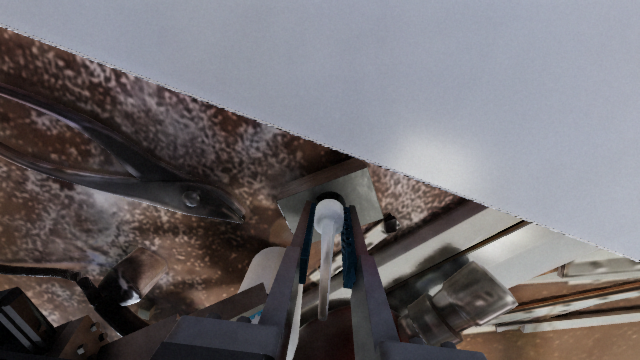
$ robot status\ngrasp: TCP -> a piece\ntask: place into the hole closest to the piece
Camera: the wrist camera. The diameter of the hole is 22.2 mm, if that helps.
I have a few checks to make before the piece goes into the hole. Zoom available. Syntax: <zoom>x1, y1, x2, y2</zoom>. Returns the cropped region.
<zoom>290, 170, 450, 330</zoom>
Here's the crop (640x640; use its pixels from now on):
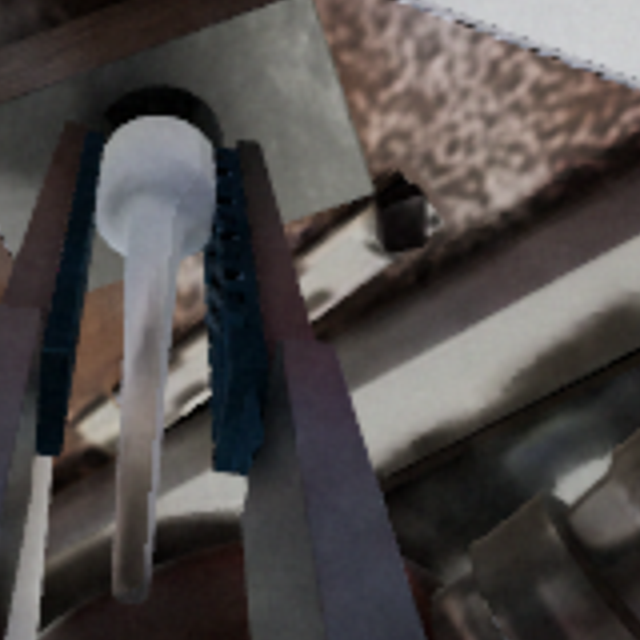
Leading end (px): [158, 166]
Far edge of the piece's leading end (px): [167, 216]
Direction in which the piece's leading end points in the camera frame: [0.08, -0.37, 0.93]
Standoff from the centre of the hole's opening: 6.8 mm
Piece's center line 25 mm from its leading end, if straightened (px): [173, 253]
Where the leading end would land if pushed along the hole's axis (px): [155, 148]
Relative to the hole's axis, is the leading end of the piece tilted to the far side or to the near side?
Near side
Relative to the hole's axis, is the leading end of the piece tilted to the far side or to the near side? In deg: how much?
2° to the near side
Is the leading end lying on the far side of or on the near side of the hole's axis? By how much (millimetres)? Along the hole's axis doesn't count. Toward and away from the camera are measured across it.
0.5 mm to the far side
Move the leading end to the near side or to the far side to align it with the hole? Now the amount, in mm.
0.5 mm to the near side
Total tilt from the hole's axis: 7°
